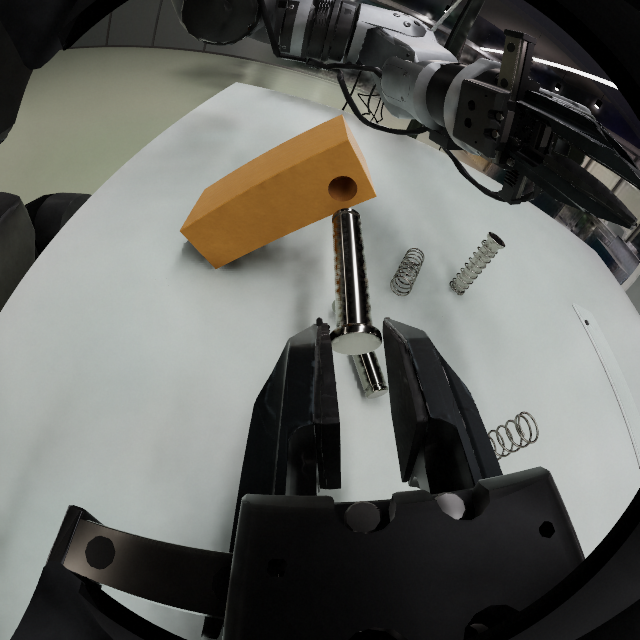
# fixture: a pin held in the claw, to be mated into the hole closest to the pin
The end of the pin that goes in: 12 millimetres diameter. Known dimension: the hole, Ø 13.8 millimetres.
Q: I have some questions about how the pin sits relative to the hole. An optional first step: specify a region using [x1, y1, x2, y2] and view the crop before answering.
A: [270, 120, 460, 310]
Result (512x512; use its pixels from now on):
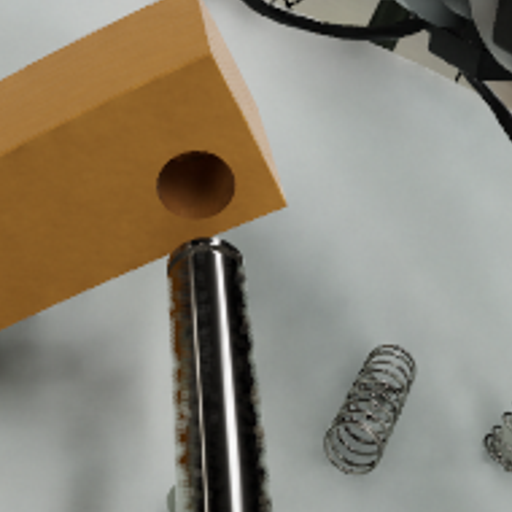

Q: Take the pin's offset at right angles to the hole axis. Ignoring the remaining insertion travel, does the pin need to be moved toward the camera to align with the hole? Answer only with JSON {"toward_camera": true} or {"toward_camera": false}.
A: {"toward_camera": true}
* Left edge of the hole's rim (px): (156, 190)
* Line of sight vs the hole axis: 27°
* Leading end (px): (205, 263)
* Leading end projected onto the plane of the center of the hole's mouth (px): (197, 197)
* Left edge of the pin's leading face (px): (166, 267)
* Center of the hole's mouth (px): (196, 186)

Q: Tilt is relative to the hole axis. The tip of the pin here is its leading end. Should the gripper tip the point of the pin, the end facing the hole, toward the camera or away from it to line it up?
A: Away from it
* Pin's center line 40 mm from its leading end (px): (222, 476)
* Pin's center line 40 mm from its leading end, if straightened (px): (223, 439)
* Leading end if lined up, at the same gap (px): (203, 251)
